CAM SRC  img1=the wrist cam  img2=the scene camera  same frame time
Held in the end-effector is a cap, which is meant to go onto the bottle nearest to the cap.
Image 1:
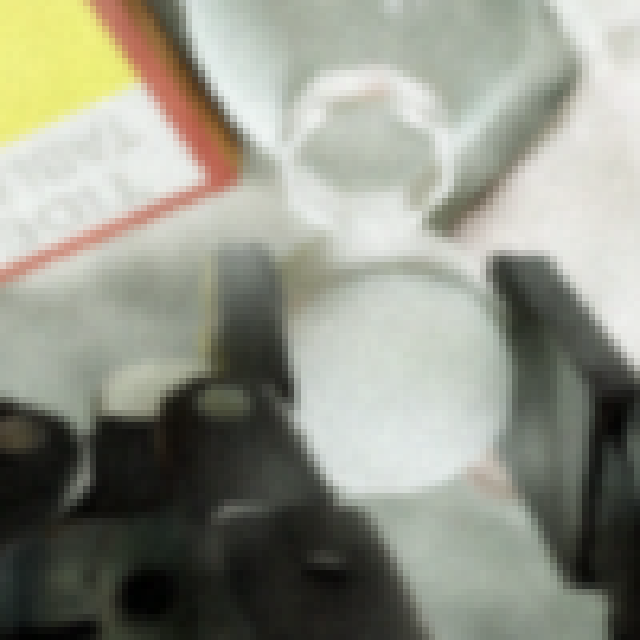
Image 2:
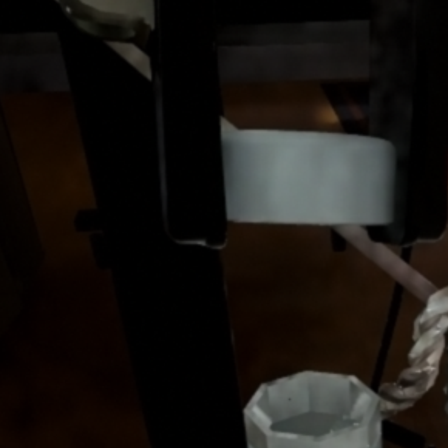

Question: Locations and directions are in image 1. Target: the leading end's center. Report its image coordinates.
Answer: [371, 334]

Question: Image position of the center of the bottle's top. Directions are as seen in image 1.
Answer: [365, 170]

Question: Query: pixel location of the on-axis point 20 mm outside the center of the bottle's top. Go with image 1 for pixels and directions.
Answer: [368, 260]

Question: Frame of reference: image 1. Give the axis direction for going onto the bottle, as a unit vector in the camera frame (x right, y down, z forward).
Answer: [0.13, -0.51, 0.85]

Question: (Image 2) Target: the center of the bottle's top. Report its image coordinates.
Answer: [312, 403]

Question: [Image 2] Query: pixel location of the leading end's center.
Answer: [299, 221]

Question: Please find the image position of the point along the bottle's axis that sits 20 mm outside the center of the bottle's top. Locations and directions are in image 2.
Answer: [303, 300]

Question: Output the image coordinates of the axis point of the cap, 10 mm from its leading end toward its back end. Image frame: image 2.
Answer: [299, 151]

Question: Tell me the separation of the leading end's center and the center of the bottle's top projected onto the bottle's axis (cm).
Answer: 3.3

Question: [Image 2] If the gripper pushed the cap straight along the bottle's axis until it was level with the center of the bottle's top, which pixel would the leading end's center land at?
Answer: [314, 404]

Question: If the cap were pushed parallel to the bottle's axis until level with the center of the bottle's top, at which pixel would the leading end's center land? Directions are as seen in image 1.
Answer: [367, 172]

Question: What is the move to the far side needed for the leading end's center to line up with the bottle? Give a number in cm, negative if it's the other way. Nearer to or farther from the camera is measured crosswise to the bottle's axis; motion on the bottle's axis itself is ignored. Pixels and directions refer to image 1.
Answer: 0.0

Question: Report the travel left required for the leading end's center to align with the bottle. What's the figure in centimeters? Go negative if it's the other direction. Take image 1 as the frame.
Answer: 0.0

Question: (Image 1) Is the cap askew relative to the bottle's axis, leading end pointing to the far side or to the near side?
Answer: far side

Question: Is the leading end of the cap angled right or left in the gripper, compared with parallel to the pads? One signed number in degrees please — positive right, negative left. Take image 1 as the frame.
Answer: 0

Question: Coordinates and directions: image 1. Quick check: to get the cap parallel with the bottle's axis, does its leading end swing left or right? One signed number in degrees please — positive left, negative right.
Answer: -9

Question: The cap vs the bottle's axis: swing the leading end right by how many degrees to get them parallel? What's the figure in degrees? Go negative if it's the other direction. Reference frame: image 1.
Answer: 9
